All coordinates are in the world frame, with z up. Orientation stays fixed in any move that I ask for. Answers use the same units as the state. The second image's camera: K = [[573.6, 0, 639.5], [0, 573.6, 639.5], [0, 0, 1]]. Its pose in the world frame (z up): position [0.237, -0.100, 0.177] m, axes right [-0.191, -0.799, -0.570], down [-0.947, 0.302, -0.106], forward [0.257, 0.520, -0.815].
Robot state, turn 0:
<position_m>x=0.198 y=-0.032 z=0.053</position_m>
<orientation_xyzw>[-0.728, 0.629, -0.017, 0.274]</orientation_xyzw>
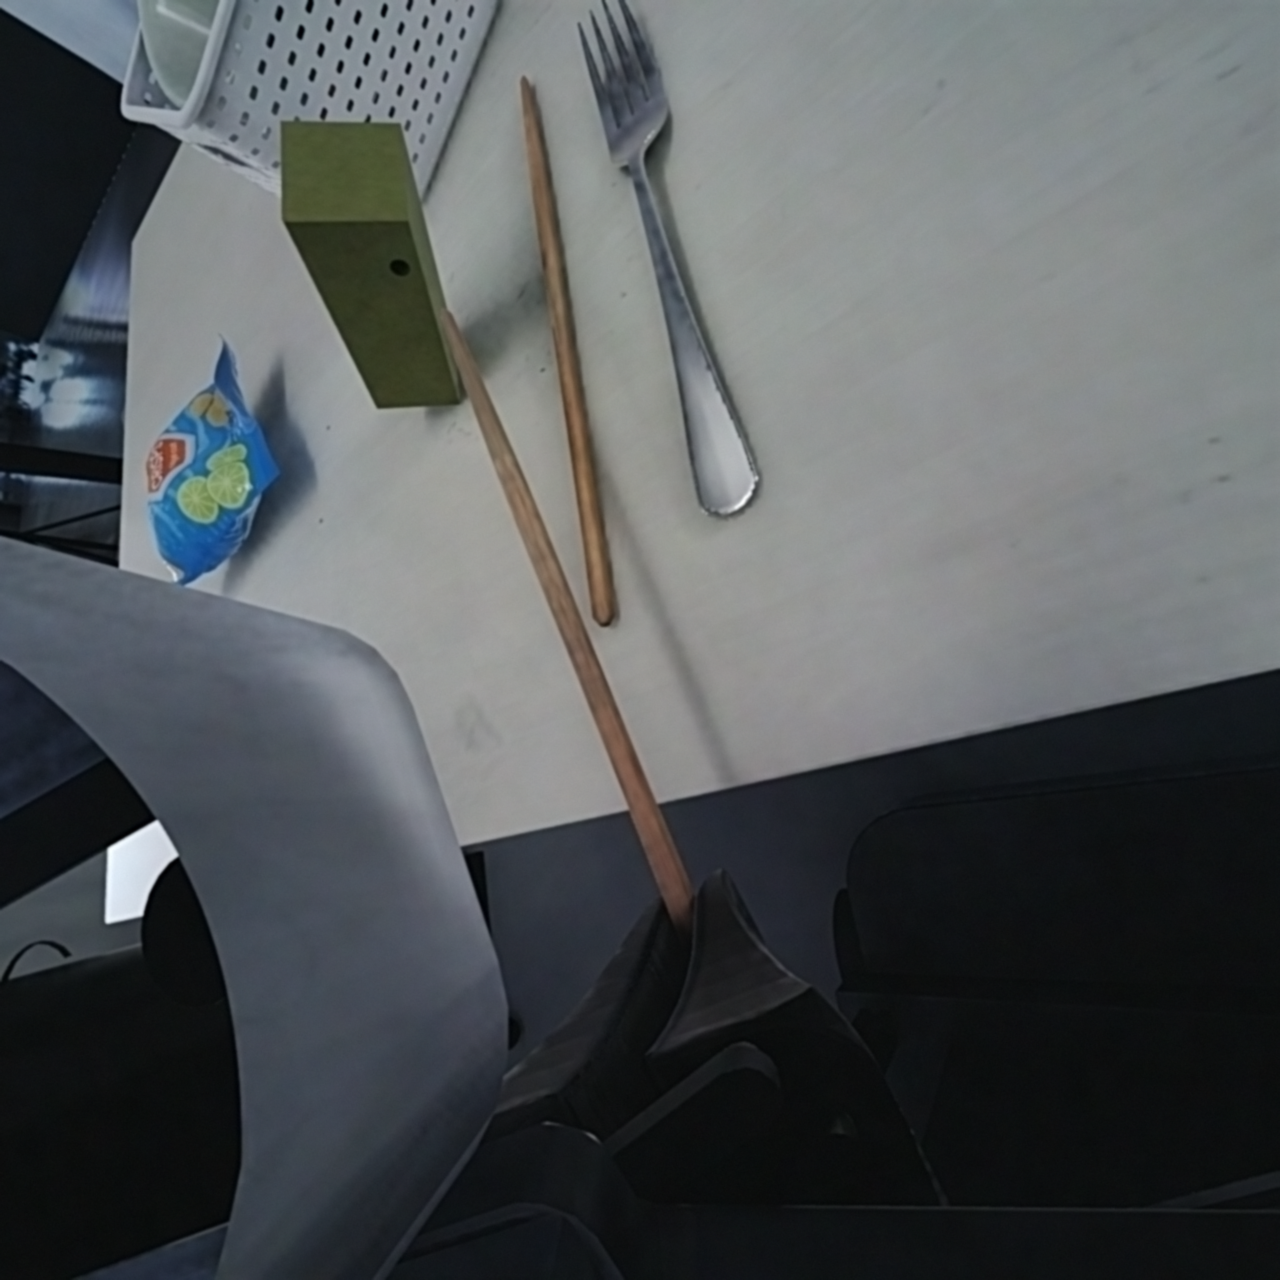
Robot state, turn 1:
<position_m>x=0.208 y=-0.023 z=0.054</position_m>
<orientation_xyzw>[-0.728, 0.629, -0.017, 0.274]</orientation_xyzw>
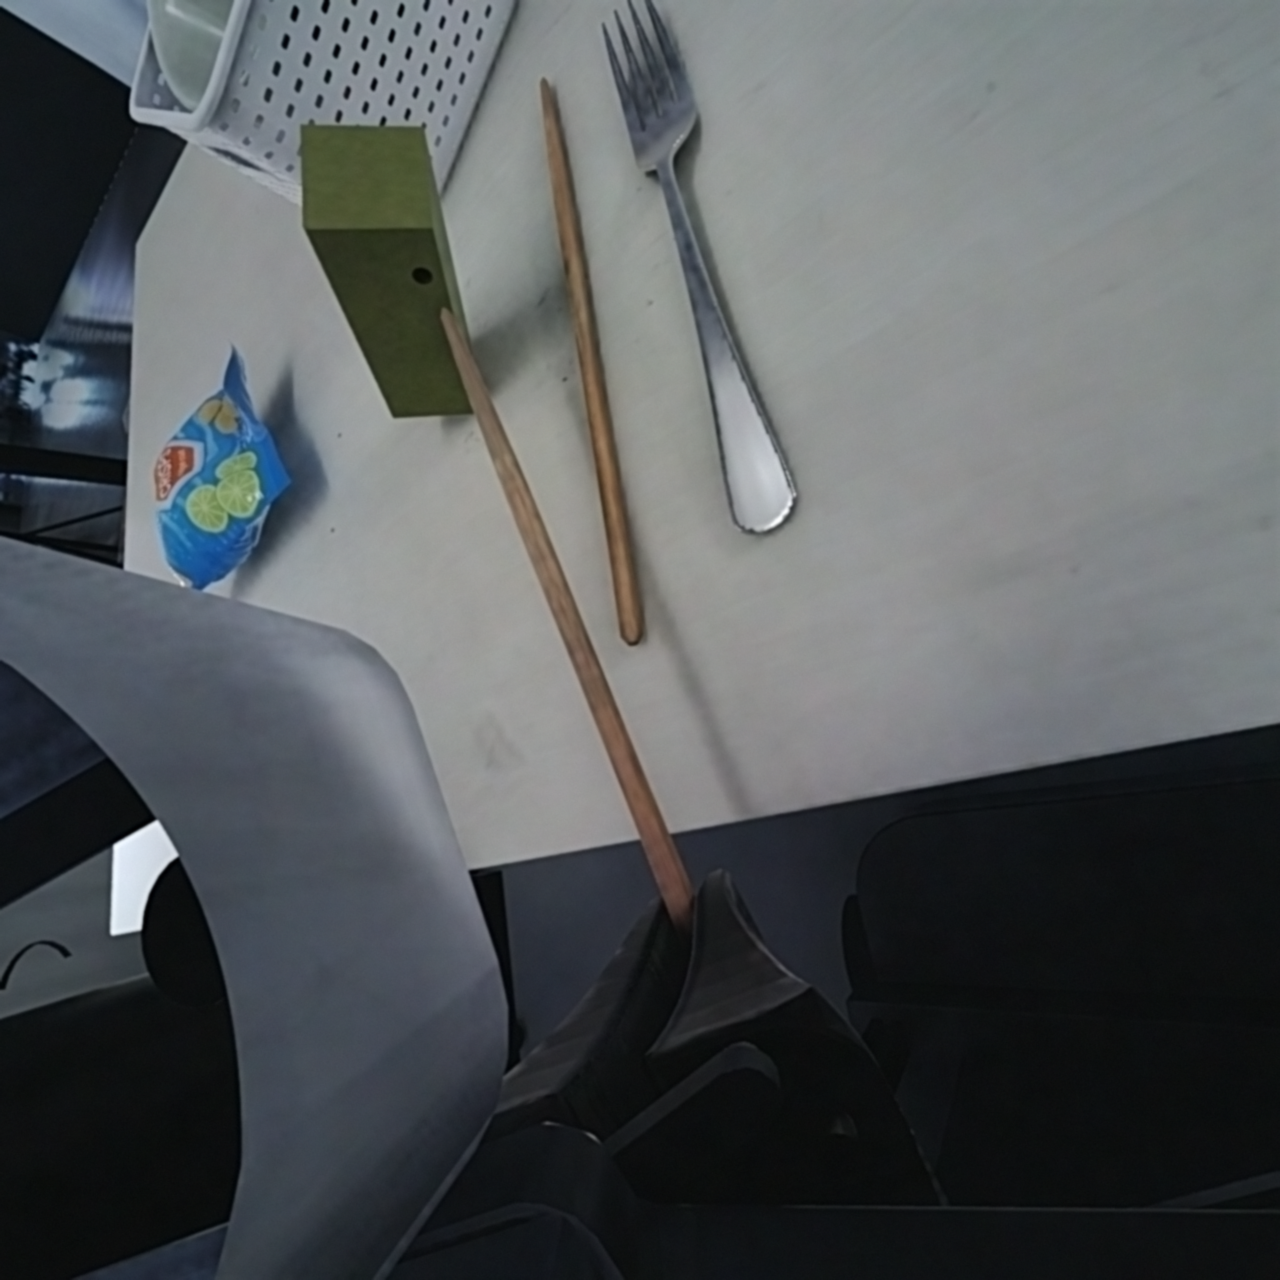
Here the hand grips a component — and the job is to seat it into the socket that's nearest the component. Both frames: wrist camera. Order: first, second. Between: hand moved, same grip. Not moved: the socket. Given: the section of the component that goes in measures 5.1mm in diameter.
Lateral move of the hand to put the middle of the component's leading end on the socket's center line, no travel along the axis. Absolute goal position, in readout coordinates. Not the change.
x=0.208 y=-0.022 z=0.060
